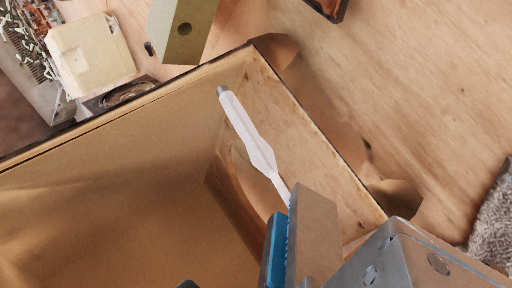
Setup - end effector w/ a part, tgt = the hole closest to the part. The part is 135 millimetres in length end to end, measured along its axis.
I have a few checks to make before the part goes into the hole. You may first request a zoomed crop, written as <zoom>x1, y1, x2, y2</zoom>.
<zoom>130, 0, 280, 150</zoom>
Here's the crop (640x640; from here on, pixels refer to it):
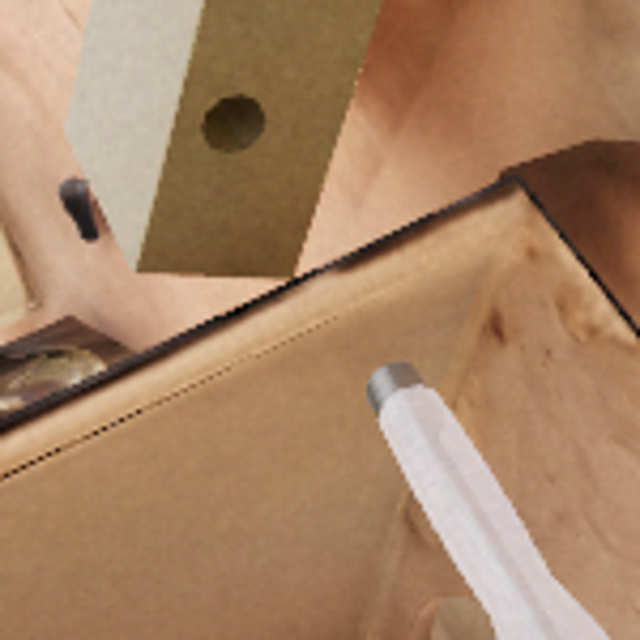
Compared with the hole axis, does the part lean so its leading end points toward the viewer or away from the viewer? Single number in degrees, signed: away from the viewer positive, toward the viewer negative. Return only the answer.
+4
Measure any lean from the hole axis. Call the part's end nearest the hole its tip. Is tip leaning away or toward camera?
away
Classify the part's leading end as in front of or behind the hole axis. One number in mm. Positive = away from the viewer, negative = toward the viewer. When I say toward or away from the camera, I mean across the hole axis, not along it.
+1
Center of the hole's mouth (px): [233, 124]
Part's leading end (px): [392, 383]
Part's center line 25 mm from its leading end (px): [454, 486]
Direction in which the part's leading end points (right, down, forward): [-0.40, -0.66, 0.63]
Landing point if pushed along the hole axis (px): [239, 126]
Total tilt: 4°
